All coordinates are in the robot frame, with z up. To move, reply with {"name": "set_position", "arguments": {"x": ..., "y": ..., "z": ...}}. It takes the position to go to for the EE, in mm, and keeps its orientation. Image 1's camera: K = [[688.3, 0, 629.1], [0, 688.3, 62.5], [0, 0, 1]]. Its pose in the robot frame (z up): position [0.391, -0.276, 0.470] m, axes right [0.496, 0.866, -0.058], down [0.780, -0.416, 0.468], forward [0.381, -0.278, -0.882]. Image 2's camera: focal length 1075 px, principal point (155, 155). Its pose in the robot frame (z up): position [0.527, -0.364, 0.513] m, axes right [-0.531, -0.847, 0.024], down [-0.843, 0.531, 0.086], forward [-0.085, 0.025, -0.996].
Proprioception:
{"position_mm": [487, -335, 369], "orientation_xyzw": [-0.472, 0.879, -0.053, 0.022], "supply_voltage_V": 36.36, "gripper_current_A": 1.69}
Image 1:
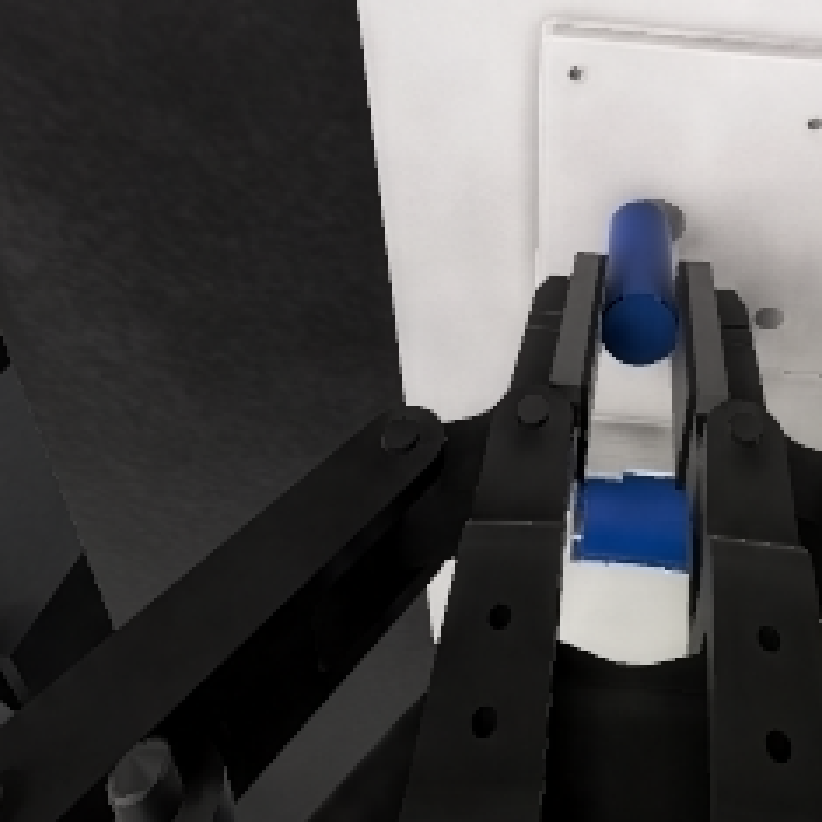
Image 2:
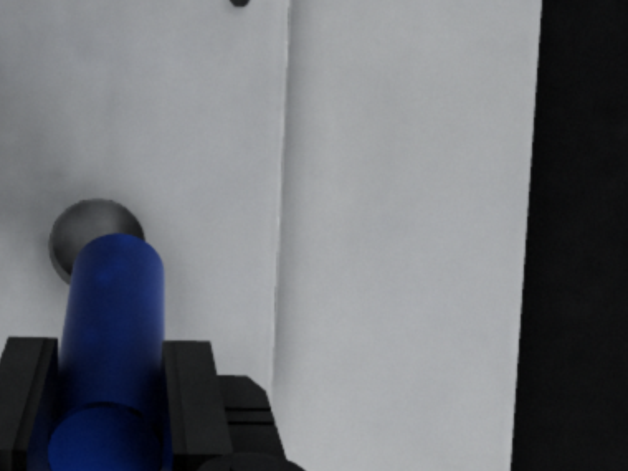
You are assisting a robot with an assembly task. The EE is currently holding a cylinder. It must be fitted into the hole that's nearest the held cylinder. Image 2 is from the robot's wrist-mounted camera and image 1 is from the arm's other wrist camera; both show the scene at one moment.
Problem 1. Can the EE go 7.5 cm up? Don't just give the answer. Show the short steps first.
Now at [487, -335, 369]
Move by [0, 0, 75]
x: 487 + 0 = 487
y: -335 + 0 = -335
z: 369 + 75 = 444
=> {"name": "set_position", "arguments": {"x": 487, "y": -335, "z": 444}}
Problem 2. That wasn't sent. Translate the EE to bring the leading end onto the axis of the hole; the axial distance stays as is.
{"name": "set_position", "arguments": {"x": 492, "y": -334, "z": 369}}
